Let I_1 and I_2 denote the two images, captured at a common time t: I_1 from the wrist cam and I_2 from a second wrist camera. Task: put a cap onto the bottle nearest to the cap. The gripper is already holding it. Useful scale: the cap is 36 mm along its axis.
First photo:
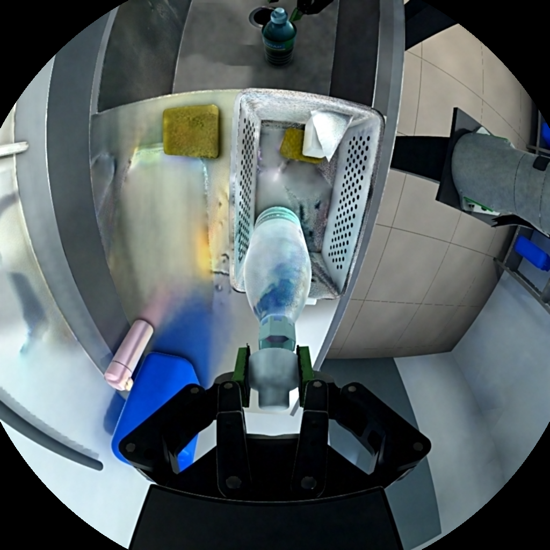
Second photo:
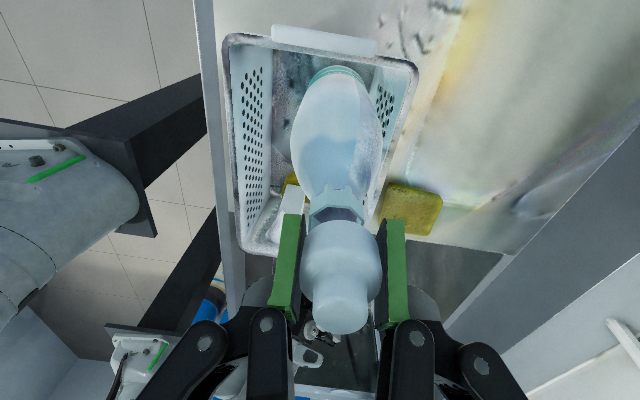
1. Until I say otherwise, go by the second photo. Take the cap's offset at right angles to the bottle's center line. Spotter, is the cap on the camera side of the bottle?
No
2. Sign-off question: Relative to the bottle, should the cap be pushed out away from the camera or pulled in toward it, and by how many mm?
In toward the camera, 2 mm
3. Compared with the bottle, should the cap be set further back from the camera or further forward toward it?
Further forward
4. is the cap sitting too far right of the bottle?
yes
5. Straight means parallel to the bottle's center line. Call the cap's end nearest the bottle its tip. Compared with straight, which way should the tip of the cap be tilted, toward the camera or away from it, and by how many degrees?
Toward the camera, 8°
